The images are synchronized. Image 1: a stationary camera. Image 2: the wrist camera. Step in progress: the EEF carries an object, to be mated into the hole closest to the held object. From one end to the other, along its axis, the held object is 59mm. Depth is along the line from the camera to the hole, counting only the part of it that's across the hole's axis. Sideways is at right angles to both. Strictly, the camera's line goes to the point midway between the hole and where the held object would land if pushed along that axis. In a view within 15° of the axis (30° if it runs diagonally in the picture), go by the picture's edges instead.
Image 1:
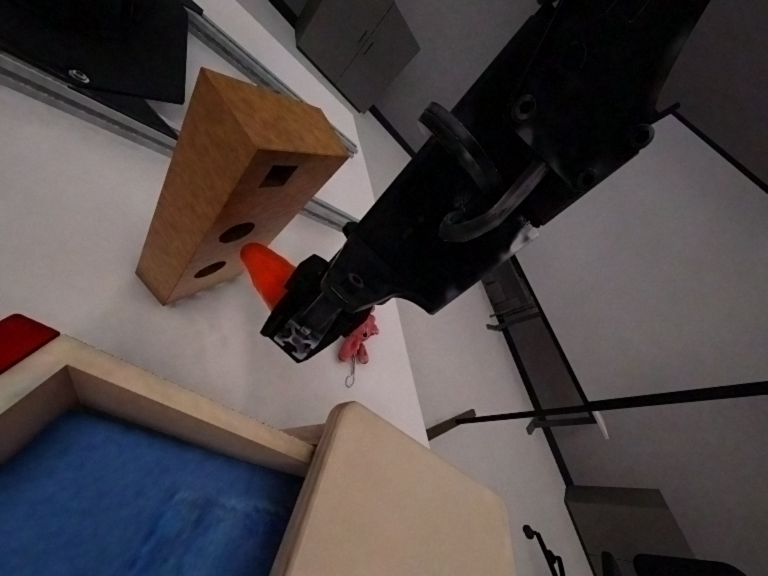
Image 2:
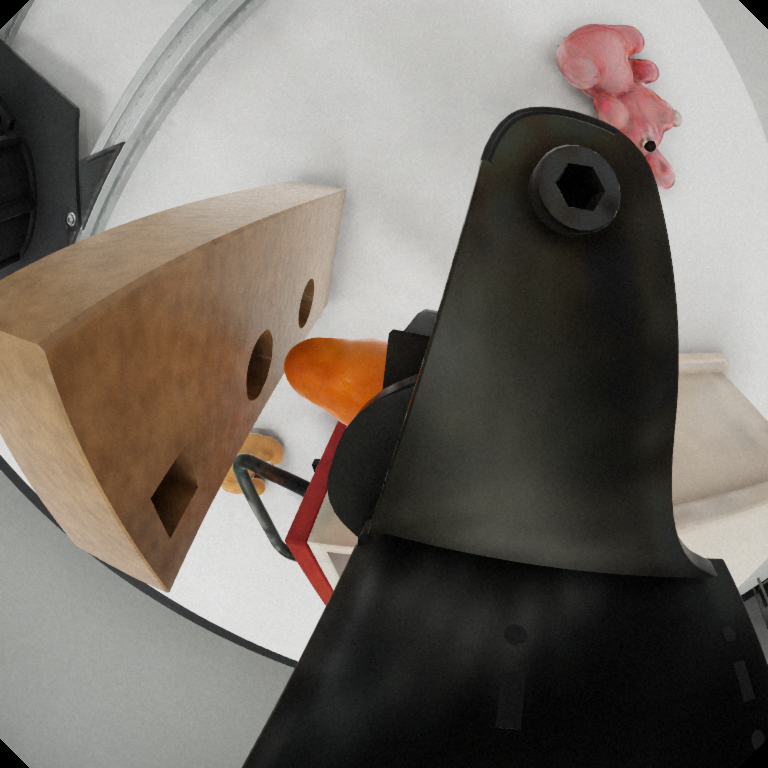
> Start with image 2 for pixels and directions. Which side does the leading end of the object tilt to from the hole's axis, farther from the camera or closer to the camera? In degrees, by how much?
farther, 9°

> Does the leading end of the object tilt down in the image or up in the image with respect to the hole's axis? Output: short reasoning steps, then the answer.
Leading end at [286, 359]
20 mm back along its center line: [356, 382]
If it were straight, that would be at [359, 376]
The difference has a component of 6.6 px down in the image
At about 3.89 px/mm, that's 6.6 / 3.89 = 1.7 mm
Its tail end leans asin(1.7 / 20) = 5° that way, so its leading end points up in the image
Answer: up

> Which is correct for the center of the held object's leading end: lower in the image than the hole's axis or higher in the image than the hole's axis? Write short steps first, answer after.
Leading end at [286, 359], hole at [260, 365]
Gap along the axis ≈ 6.4 mm
Pushed straight in, it lands at [264, 354]
Its miss has a component of 12.0 px up in the image
Scale that way ≈ 3.75 px/mm
Offset = 12.0 / 3.75 = 3.2 mm
Answer: higher

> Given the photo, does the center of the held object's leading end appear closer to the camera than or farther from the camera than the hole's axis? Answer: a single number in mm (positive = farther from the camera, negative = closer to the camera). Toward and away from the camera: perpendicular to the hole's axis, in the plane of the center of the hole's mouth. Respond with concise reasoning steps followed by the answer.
Image 2: leading end at [286, 359], hole at [260, 365]
Image 1: leading end at [245, 245], hole at [237, 232]
Let g be the gap along the axis, d the offset away from image 2's camera, and s the offset downward in image 2
s ≈ -3.2 mm
In image 2 it looks 6.6 mm out along the axis: 0.95 g + 0.31 d + 0.01 s = 6.6
In image 1 it looks -0.6 mm across the axis (right is positive): -0.95 d - 0.32 s = -0.6
Solving: g = 6.4 mm, d = 1.7 mm
Answer: +1.7
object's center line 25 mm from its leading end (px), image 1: [278, 280]
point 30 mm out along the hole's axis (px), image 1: [273, 281]
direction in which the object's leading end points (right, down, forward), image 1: [-0.67, -0.74, -0.06]
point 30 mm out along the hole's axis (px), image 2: [370, 391]
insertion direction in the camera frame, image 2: [-0.97, -0.23, -0.03]
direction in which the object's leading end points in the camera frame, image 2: [-0.94, -0.31, 0.12]
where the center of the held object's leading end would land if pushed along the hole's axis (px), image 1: [238, 235]
